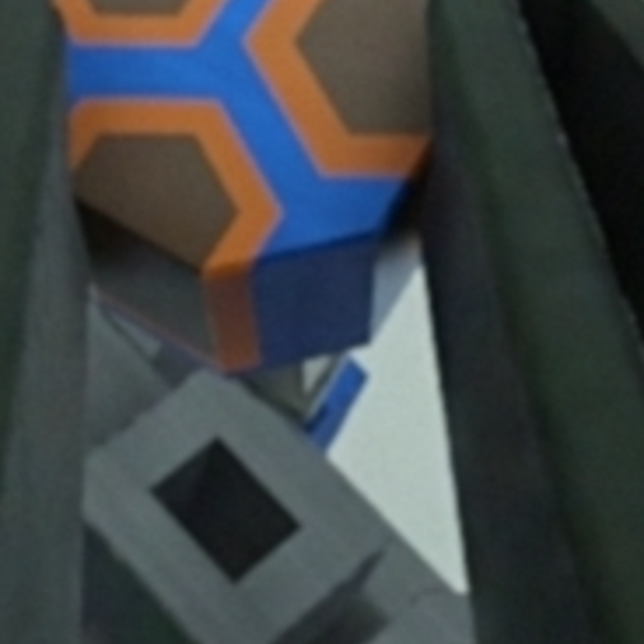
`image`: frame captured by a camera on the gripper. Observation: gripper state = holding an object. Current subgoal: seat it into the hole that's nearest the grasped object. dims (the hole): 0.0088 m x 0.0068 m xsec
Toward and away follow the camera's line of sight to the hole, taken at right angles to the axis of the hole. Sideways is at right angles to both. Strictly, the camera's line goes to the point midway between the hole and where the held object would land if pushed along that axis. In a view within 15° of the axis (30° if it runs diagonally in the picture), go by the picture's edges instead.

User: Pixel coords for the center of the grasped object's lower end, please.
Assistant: (273, 351)
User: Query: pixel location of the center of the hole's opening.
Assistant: (225, 508)
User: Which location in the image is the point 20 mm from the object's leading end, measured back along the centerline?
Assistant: (261, 244)
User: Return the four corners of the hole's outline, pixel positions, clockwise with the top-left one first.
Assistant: (146, 490), (217, 434), (304, 526), (233, 586)
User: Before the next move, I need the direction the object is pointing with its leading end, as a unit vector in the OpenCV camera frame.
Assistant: [0.03, 0.39, 0.92]
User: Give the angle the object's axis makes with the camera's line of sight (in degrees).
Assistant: 15
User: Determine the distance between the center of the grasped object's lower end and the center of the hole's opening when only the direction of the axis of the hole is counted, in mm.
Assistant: 22.1
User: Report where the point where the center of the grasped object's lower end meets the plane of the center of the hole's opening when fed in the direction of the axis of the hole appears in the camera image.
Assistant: (201, 509)
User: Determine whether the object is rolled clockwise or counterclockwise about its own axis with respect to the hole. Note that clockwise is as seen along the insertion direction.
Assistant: Counterclockwise
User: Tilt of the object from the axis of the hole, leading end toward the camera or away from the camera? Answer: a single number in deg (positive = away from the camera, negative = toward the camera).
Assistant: +19
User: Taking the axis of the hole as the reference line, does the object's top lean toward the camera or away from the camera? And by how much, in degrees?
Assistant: 19° toward
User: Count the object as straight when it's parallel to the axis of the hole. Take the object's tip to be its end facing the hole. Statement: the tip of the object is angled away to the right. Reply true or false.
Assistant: true
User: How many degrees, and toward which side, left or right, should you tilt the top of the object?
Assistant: 7 degrees, right
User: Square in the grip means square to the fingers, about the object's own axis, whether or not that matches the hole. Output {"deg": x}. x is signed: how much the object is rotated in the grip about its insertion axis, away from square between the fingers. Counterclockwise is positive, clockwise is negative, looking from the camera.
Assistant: {"deg": -35}
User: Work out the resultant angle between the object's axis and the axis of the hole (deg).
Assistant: 20
